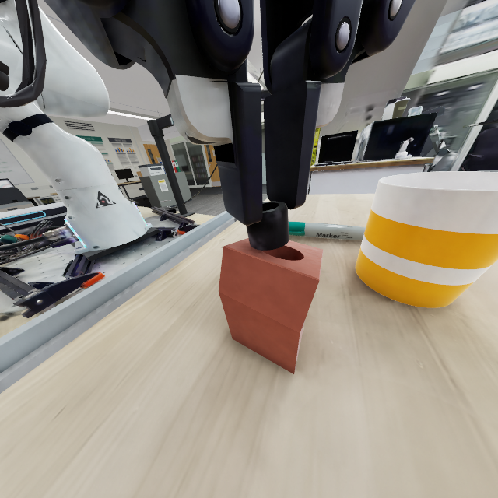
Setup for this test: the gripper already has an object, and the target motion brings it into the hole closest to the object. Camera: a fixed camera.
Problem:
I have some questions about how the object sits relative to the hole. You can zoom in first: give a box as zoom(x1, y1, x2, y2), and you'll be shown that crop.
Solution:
zoom(220, 150, 350, 280)
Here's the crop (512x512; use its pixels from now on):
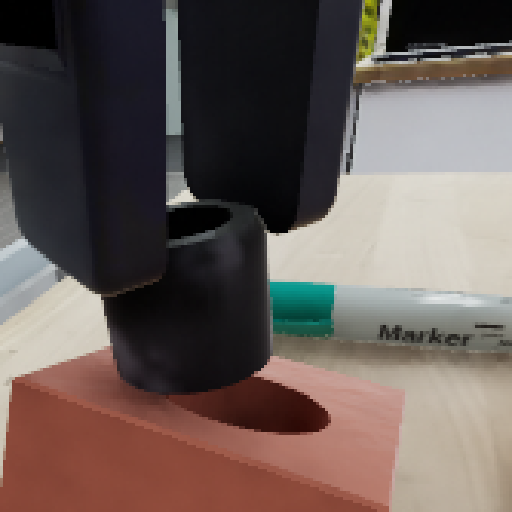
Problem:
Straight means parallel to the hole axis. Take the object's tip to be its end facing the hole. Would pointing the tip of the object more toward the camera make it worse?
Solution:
No
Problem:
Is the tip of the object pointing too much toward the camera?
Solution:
No
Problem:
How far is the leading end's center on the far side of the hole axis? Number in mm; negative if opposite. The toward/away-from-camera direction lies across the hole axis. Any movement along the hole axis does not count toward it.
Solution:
-2.2
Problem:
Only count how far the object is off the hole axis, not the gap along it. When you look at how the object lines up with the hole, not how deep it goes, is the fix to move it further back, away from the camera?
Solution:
Yes
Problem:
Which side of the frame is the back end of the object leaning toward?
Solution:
Left
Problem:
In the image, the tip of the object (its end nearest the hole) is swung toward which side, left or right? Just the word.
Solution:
right
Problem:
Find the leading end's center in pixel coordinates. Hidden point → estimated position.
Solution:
(192, 353)
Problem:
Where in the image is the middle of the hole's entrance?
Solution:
(240, 396)
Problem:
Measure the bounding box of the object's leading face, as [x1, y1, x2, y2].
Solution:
[116, 319, 272, 395]
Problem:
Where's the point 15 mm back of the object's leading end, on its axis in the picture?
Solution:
(177, 239)
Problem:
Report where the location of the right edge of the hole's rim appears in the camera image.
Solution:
(331, 417)
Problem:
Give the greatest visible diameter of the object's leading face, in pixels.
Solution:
158 px
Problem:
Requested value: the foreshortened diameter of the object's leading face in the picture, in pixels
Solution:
73 px
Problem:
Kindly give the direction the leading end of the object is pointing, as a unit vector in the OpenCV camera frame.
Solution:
[0.18, 0.85, 0.49]
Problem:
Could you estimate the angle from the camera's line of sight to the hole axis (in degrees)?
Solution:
73 degrees
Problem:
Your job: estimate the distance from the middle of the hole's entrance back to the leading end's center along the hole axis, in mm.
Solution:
5.0 mm
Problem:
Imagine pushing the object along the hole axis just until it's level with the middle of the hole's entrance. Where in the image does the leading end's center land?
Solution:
(184, 389)
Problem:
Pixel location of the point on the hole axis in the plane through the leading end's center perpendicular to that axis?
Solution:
(249, 361)
